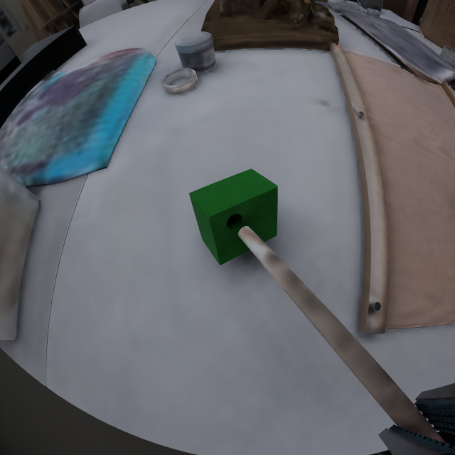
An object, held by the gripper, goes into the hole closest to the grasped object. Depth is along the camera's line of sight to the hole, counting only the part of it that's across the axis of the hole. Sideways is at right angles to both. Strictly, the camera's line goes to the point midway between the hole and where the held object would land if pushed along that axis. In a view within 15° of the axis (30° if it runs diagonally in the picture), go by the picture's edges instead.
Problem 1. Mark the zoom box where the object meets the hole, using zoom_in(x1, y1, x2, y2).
zoom_in(200, 180, 300, 280)
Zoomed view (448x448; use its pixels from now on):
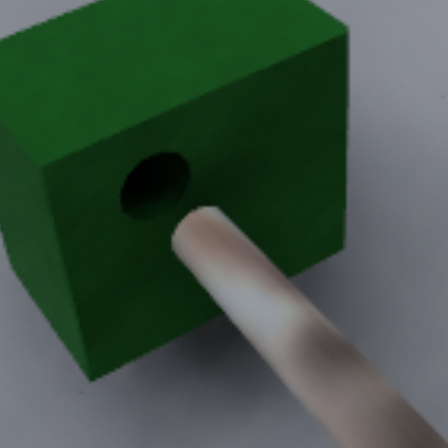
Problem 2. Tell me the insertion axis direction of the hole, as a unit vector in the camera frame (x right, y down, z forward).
[-0.48, -0.55, 0.69]
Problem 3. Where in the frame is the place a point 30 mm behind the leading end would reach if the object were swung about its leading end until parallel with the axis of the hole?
[331, 373]
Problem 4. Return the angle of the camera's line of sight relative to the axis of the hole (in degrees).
47°
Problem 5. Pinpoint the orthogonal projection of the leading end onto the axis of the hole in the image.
[177, 209]
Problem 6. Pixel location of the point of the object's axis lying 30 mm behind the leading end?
[330, 377]
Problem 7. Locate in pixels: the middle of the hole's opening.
[155, 186]
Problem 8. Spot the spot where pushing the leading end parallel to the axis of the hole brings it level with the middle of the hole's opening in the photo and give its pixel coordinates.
[176, 208]
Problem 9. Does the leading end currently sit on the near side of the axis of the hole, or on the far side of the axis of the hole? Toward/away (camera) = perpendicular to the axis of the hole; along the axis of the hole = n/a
Far side
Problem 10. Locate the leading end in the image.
[198, 231]
